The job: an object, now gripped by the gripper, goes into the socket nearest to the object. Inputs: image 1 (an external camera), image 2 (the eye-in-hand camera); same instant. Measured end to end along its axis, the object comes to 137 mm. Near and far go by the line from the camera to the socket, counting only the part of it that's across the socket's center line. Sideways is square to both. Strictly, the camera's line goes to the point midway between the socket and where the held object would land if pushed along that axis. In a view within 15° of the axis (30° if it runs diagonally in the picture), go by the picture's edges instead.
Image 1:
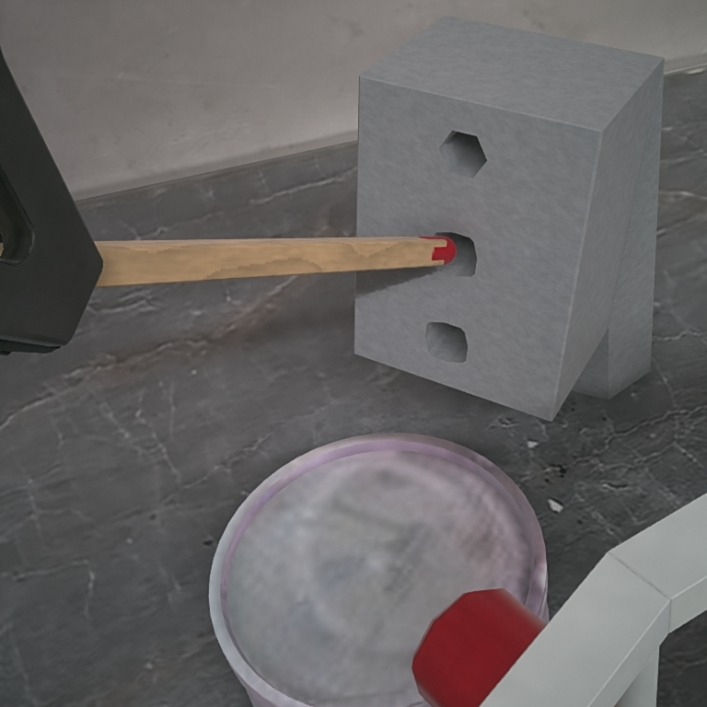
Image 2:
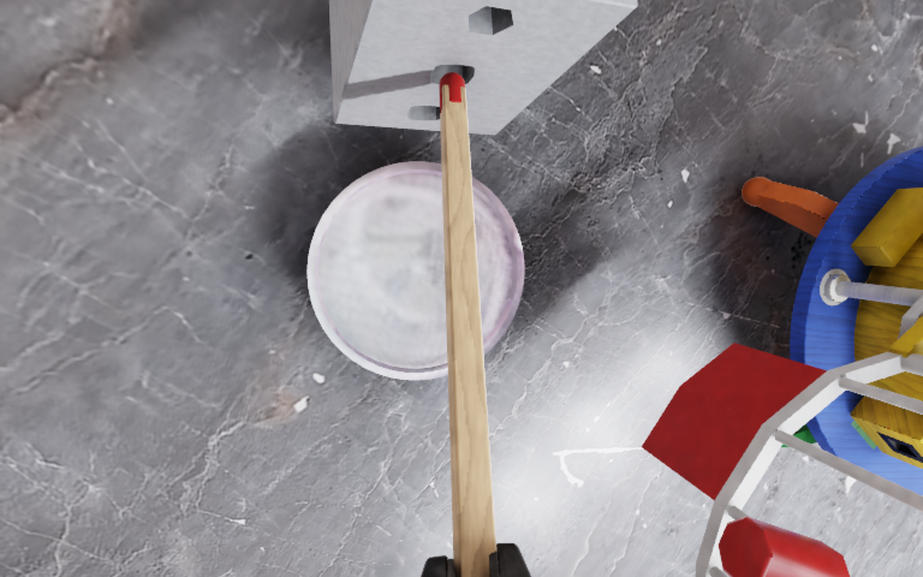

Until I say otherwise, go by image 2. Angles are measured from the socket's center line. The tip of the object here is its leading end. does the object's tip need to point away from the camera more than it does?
no
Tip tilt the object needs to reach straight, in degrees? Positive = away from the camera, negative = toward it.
-25.7°
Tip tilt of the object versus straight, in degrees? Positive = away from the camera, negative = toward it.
+25.7°
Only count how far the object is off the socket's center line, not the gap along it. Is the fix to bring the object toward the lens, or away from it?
Away from the lens, 1.9 mm.
